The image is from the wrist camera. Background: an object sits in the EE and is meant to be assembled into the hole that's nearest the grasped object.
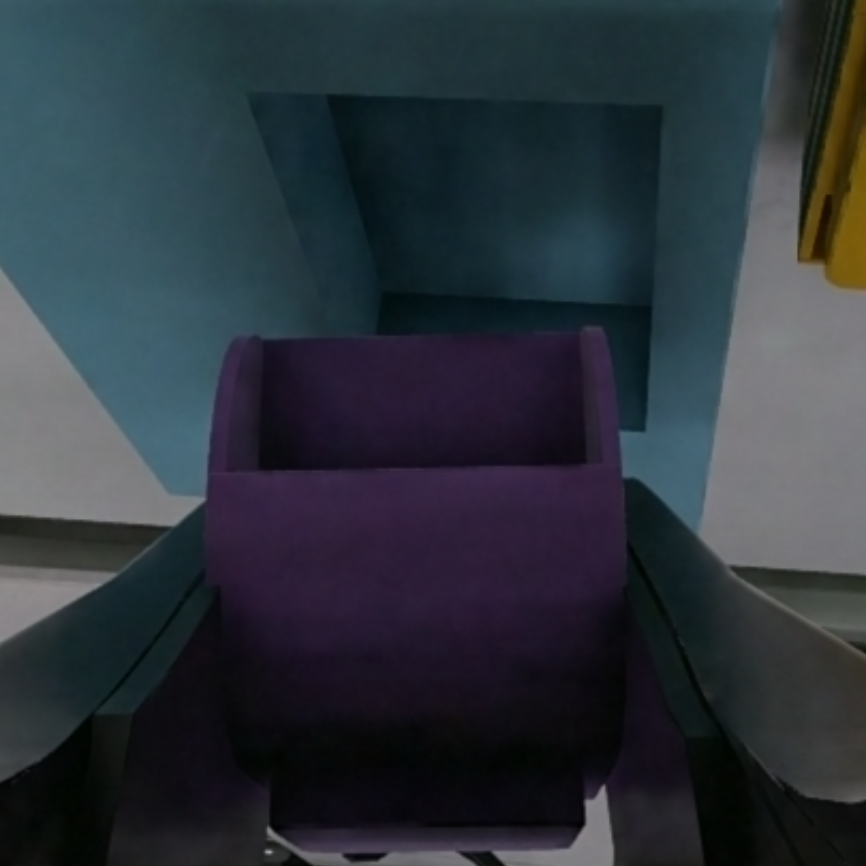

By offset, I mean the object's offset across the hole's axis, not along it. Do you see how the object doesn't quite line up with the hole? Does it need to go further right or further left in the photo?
It needs to go further right.
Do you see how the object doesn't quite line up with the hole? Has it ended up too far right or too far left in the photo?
It's ended up too far left.
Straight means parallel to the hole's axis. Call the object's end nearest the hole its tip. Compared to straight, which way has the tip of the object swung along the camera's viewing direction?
Toward the camera
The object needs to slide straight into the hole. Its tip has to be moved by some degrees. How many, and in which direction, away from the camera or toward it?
3 degrees, away from the camera.
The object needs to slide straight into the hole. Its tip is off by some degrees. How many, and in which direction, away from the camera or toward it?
3 degrees, toward the camera.
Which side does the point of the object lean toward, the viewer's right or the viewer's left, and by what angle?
The viewer's left, 8°
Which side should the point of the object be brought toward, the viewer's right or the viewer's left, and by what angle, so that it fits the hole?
The viewer's right, 8°
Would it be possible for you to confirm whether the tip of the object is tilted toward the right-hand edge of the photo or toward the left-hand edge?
It is tilted toward the left-hand edge.
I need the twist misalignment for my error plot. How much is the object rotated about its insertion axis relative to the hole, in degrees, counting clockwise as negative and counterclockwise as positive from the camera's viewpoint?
-4°
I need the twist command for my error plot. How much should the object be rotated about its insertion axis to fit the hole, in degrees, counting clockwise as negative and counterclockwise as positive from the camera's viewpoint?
4°
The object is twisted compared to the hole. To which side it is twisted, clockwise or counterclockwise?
Clockwise
